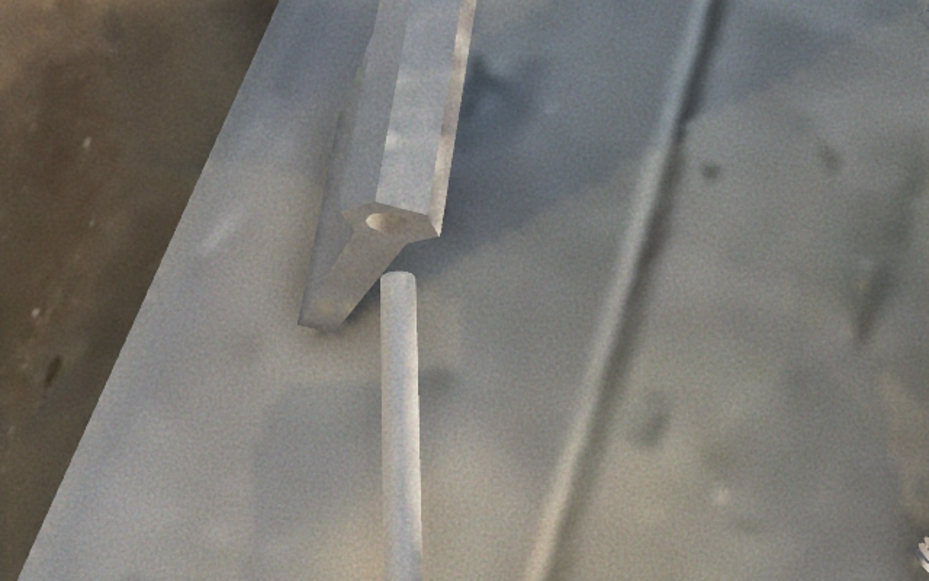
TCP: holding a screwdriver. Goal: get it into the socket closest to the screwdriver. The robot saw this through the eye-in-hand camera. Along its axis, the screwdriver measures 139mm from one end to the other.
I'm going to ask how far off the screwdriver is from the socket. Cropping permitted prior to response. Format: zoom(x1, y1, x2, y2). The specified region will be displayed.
zoom(260, 90, 700, 530)
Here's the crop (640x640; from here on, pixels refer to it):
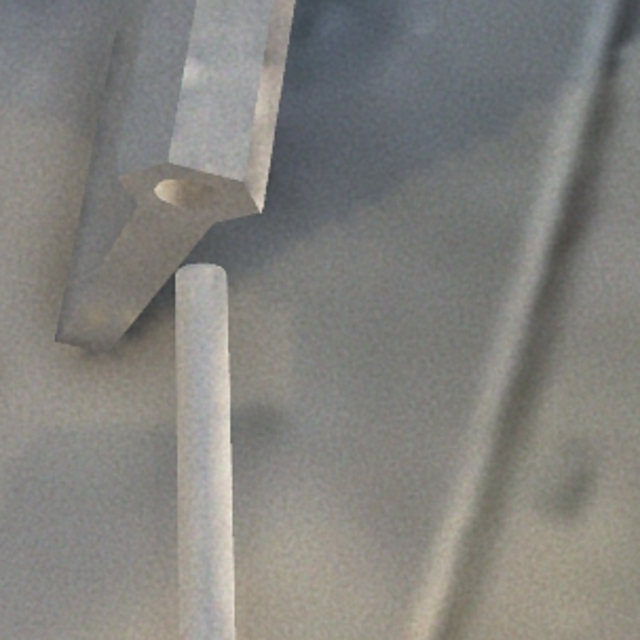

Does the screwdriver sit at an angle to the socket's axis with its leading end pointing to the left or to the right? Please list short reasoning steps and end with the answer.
Leading end at x=200, y=270
20 mm back along its center line: x=206, y=500
If it were straight, that would be at x=162, y=499
The difference has a component of 43.1 px to the right
At about 12.34 px/mm, that's 43.1 / 12.34 = 3.5 mm
Its rear end leans asin(3.5 / 20) = 10° that way, so its leading end points to the left
Answer: left

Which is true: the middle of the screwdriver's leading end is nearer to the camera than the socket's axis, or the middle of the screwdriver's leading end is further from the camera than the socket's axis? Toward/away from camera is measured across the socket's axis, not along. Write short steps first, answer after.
Leading end at x=200, y=270, socket at x=189, y=194
Gap along the axis ≈ 7.7 mm
Pushed straight in, it lands at x=214, y=188
Its miss has a component of 10.8 px nearer to the camera
Scale that way ≈ 4.33 px/mm
Offset = 10.8 / 4.33 = 2.5 mm
Answer: nearer

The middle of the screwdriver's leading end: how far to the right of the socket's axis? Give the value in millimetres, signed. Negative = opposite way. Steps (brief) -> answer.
Leading end at x=200, y=270, socket at x=189, y=194
Gap along the axis ≈ 7.7 mm
Pushed straight in, it lands at x=214, y=188
Its miss has a component of 23.5 px to the right
Scale that way ≈ 11.38 px/mm
Offset = 23.5 / 11.38 = 2.1 mm
Answer: 2.1

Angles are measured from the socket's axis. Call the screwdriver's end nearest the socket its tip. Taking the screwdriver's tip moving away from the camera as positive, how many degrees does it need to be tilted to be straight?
-2°

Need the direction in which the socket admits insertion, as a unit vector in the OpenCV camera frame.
[0.13, -0.94, 0.33]

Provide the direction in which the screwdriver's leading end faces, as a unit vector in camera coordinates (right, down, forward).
[-0.04, -0.94, 0.34]

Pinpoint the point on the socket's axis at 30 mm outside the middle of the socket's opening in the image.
x=131, y=528
